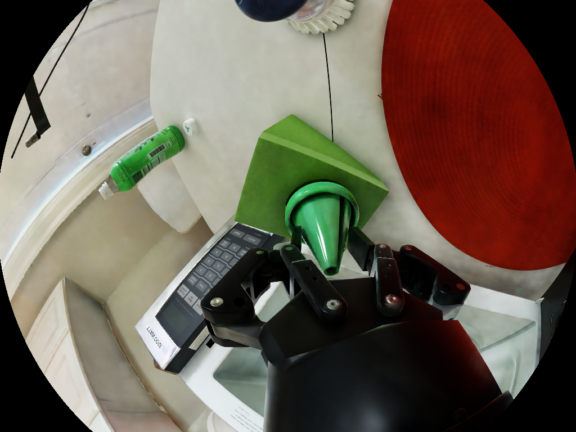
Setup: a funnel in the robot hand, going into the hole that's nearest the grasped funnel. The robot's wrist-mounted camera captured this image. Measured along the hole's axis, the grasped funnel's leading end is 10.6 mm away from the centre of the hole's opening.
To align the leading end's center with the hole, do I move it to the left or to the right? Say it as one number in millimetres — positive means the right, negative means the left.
-1.1
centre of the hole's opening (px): x=320, y=210
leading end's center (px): x=321, y=214
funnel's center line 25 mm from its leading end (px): x=324, y=230
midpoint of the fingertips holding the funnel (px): x=324, y=235
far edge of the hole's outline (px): x=323, y=235
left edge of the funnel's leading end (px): x=286, y=219
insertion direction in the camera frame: [0.04, -0.61, 0.79]
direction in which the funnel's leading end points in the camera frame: [0.02, -0.59, 0.80]
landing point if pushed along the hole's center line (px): x=320, y=207
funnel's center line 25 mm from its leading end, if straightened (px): x=324, y=231
